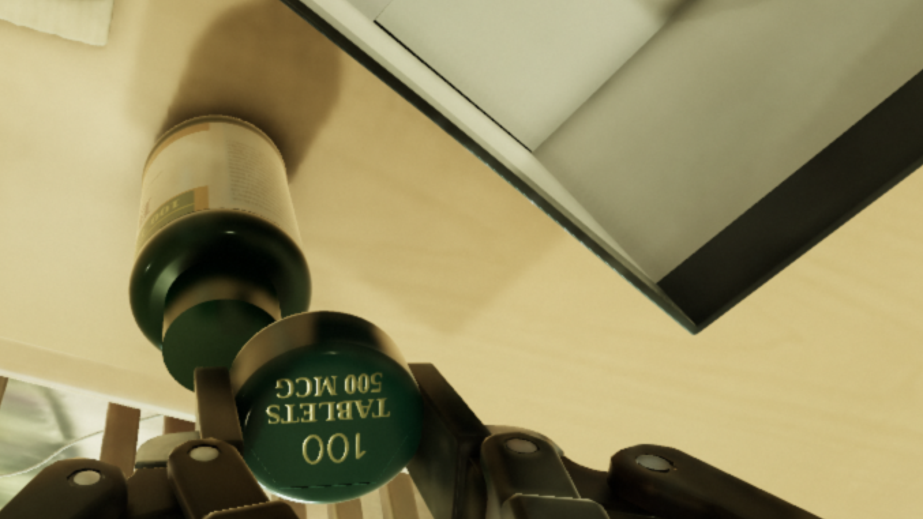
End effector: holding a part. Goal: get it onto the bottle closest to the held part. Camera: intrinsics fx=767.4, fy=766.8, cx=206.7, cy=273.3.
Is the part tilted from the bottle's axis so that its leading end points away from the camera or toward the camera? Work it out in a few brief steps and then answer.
Leading end at [316, 388]
10 mm back along its center line: [323, 416]
If it were straight, that would be at [323, 420]
The difference has a component of 3.4 px toward the camera
At about 3.63 px/mm, that's 3.4 / 3.63 = 0.9 mm
Its rear end leans asin(0.9 / 10) = 5° that way, so its leading end points away from the camera
=> Away
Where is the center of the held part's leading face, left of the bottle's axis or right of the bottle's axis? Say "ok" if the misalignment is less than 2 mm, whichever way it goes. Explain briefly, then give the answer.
Leading end at [316, 388], bottle at [224, 350]
Gap along the axis ≈ 23.7 mm
Pushed straight on, it lands at [303, 324]
Its miss has a component of 81.8 px right
Scale that way ≈ 4.09 px/mm
Offset = 81.8 / 4.09 = 20.0 mm
=> Right
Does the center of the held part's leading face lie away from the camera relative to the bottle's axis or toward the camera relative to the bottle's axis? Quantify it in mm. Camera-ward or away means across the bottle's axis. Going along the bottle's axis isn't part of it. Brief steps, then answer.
Leading end at [316, 388], bottle at [224, 350]
Gap along the axis ≈ 23.7 mm
Pushed straight on, it lands at [303, 324]
Its miss has a component of 15.8 px toward the camera
Scale that way ≈ 3.28 px/mm
Offset = 15.8 / 3.28 = 4.8 mm
=> 4.8 mm toward
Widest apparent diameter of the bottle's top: 124 px
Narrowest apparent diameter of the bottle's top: 99 px
